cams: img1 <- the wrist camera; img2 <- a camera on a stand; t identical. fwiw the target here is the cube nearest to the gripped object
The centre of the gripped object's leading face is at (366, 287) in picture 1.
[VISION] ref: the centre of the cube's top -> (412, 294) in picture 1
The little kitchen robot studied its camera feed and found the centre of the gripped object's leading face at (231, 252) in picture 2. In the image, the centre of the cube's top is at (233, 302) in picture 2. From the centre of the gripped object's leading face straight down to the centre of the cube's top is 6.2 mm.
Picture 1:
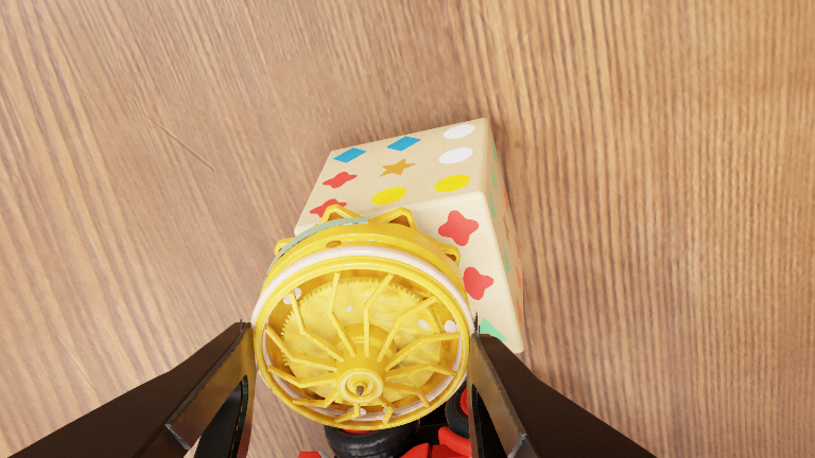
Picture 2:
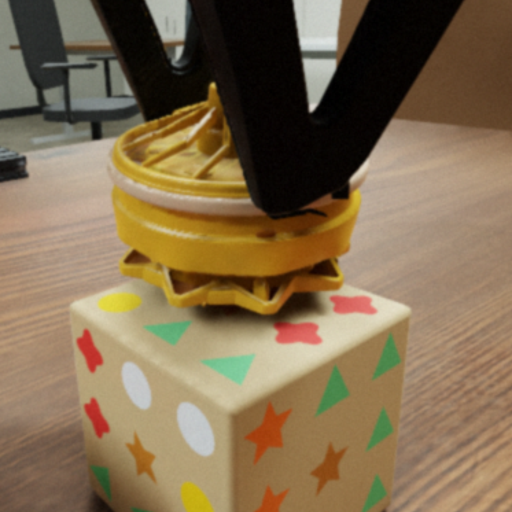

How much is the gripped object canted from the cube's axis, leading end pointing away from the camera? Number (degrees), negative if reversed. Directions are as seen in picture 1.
0
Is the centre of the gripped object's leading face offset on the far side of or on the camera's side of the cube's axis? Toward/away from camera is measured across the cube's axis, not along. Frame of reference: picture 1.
camera's side
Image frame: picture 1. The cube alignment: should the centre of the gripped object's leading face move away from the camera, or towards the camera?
away
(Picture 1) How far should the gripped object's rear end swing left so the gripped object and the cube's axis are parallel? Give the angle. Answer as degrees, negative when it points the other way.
6
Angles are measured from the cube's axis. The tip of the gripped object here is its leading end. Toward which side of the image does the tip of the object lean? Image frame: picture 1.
Left
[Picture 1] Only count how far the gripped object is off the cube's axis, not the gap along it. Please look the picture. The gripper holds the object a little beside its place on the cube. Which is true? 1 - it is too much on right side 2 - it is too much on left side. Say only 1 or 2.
2
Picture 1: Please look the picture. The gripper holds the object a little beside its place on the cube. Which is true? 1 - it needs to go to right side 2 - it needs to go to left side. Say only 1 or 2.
1
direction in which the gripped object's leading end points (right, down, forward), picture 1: [-0.01, -0.51, 0.86]
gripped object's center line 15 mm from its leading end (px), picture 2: (233, 188)
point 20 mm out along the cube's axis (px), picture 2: (234, 208)
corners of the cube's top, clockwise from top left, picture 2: (66, 299), (234, 242), (416, 305), (233, 407)
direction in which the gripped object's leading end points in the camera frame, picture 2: [0.03, 0.89, 0.45]
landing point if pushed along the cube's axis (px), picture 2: (231, 278)
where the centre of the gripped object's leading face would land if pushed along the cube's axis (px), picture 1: (370, 274)
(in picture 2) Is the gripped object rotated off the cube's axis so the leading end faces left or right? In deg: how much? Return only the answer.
2° left
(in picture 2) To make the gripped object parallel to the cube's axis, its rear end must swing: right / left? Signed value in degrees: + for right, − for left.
-2
